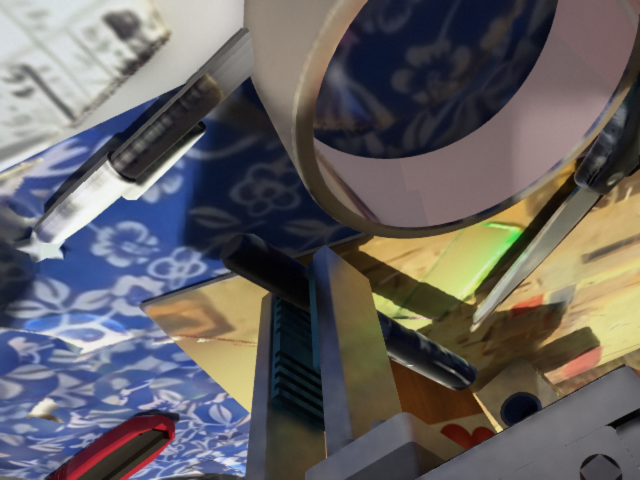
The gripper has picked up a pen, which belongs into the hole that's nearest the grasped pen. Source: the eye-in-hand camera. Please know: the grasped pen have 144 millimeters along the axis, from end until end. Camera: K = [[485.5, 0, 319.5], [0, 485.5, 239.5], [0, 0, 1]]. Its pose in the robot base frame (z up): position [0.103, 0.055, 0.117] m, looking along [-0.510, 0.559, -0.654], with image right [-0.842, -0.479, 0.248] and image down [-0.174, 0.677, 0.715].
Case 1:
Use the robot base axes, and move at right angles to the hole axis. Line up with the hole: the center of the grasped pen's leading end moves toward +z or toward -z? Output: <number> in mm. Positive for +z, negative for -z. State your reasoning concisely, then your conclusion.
Move toward the bottom of the picture ≈ 0.0 mm, along [0.32, 0.77, 0.56]
Move further from the camera ≈ -2.6 mm, along [0.21, 0.51, -0.83]
z: 0.0 × 0.56 + -2.6 × -0.83 = 2.2 mm
Final answer: 2.2
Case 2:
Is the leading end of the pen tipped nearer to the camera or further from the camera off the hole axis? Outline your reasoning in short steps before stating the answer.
Leading end at (464, 377)
50 mm back along its center line: (405, 344)
If it were straight, that would be at (416, 350)
The difference has a component of 13.8 px further from the camera
At about 2.13 px/mm, that's 13.8 / 2.13 = 6.5 mm
Its rear end leans asin(6.5 / 50) = 7° that way, so its leading end points nearer to the camera
Final answer: nearer
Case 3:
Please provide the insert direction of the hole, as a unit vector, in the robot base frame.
[-0.92, 0.38, 0.00]
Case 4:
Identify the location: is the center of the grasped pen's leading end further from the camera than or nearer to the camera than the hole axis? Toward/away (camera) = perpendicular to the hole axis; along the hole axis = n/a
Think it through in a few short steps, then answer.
Leading end at (464, 377), hole at (520, 410)
Gap along the axis ≈ 78.7 mm
Pushed straight in, it lands at (516, 407)
Its miss has a component of 4.7 px further from the camera
Scale that way ≈ 1.81 px/mm
Offset = 4.7 / 1.81 = 2.6 mm
Final answer: further
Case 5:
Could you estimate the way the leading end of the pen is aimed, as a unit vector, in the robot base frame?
[-0.94, 0.31, 0.11]
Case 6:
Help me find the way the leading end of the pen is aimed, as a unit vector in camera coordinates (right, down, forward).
[0.67, 0.45, 0.59]
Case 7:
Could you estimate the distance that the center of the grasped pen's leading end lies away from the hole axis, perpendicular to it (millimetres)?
2.6 mm
